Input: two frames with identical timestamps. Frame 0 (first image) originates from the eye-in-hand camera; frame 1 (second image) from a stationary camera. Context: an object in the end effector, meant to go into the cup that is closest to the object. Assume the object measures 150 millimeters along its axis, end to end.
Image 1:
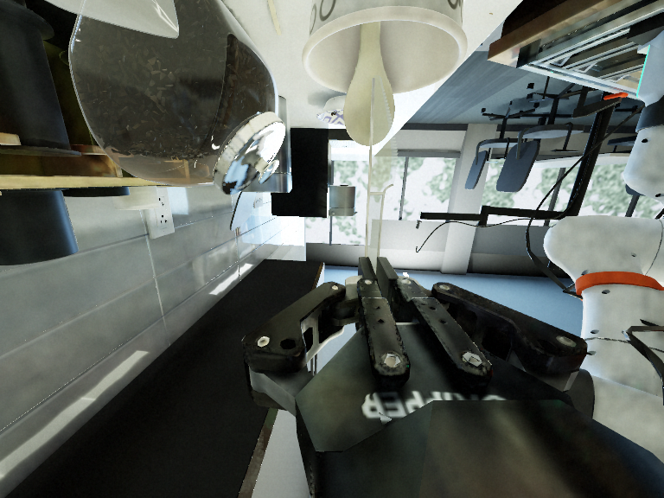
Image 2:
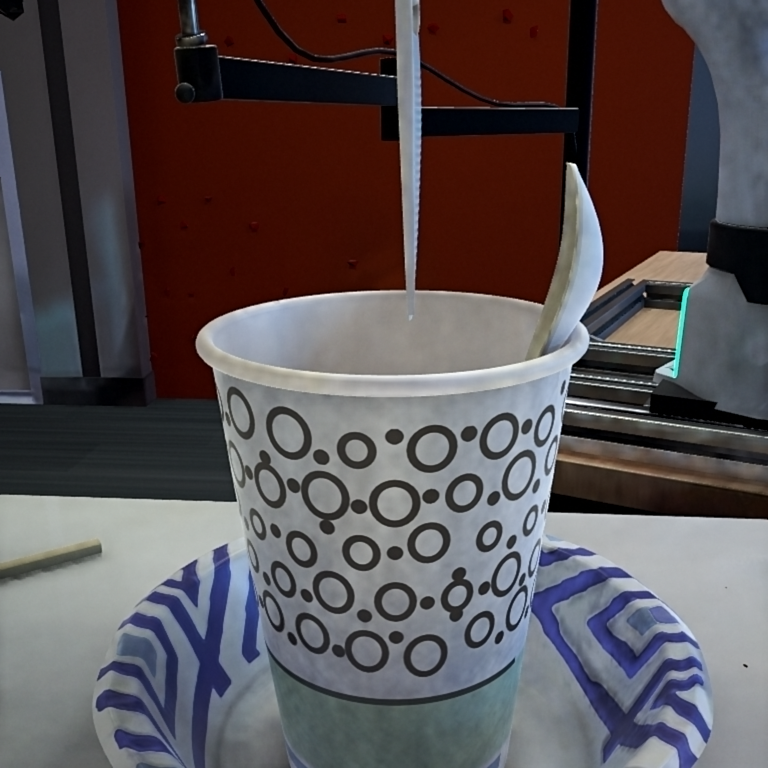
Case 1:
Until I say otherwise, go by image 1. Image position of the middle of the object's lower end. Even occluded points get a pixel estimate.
[377, 75]
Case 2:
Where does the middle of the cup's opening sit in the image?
[378, 68]
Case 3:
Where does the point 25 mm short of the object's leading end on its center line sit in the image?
[375, 121]
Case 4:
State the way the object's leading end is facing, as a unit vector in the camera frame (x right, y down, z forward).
[0.01, -0.96, -0.26]
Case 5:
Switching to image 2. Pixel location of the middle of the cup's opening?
[390, 325]
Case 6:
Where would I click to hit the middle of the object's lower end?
[410, 319]
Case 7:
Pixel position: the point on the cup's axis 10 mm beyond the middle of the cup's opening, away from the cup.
[389, 282]
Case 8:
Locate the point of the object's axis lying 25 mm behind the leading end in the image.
[408, 208]
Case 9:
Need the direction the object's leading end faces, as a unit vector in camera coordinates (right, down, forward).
[0.03, 0.96, 0.27]
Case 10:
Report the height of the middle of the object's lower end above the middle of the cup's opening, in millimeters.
1.5
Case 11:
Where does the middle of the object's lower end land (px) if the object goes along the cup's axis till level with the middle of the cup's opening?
[410, 325]
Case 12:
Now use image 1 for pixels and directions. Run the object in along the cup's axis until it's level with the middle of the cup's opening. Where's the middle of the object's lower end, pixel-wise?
[378, 72]
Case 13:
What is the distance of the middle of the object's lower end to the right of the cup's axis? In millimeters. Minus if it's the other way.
-0.1
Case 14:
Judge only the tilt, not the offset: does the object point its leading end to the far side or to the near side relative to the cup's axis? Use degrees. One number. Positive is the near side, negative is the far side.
-1
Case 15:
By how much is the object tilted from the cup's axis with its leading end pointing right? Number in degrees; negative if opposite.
-1
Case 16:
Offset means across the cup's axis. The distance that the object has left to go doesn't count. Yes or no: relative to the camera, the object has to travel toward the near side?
Yes
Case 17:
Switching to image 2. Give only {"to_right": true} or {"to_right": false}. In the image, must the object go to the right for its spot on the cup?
{"to_right": false}
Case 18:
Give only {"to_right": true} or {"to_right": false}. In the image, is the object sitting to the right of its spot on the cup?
{"to_right": true}
